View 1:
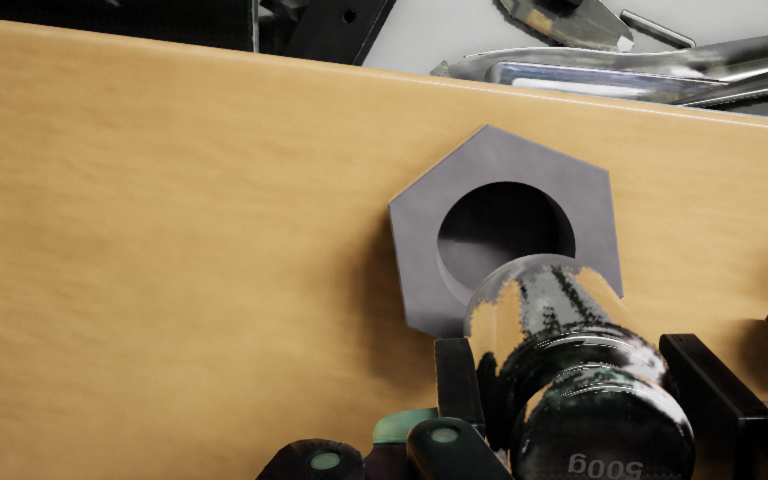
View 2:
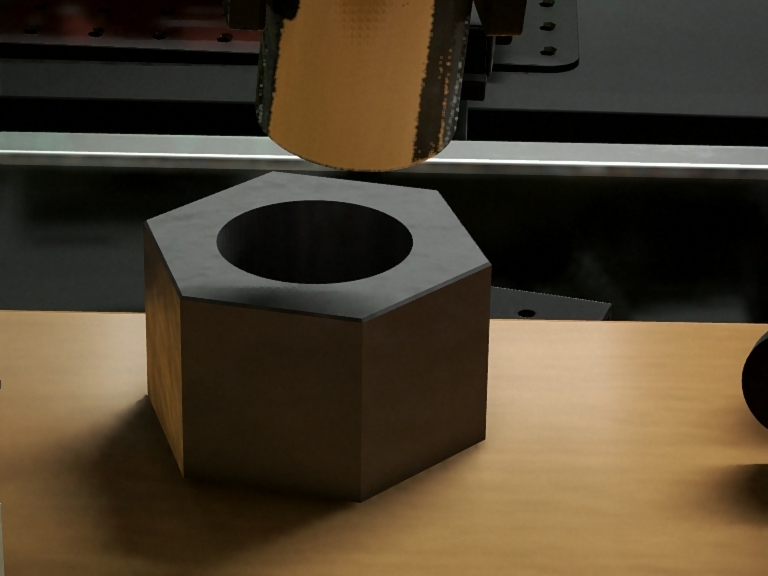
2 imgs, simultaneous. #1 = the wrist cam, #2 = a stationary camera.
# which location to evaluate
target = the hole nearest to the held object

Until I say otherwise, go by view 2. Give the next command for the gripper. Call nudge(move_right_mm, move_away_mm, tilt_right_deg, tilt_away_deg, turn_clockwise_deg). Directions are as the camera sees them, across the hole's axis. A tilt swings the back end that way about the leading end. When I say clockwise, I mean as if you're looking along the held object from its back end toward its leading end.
nudge(-7.6, 13.0, -5, 9, 0)
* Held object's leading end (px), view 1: [540, 326]
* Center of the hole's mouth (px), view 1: [505, 250]
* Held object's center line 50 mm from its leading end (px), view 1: [591, 436]
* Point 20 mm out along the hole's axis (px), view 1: [511, 262]
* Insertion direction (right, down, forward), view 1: [0.07, -0.14, 0.99]
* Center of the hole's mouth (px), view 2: [314, 240]
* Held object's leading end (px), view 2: [355, 120]
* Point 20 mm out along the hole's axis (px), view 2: [315, 146]
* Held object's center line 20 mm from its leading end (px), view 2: [365, 26]
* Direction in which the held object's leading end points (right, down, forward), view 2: [-0.10, 0.82, 0.57]
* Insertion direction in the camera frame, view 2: [-0.01, 0.90, 0.44]
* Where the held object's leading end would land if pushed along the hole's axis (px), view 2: [353, 269]
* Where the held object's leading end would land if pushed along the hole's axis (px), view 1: [526, 298]
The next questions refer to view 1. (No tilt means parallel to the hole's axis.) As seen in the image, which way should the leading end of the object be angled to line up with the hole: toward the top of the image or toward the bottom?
bottom
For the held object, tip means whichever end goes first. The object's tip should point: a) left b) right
b
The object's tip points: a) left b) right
a
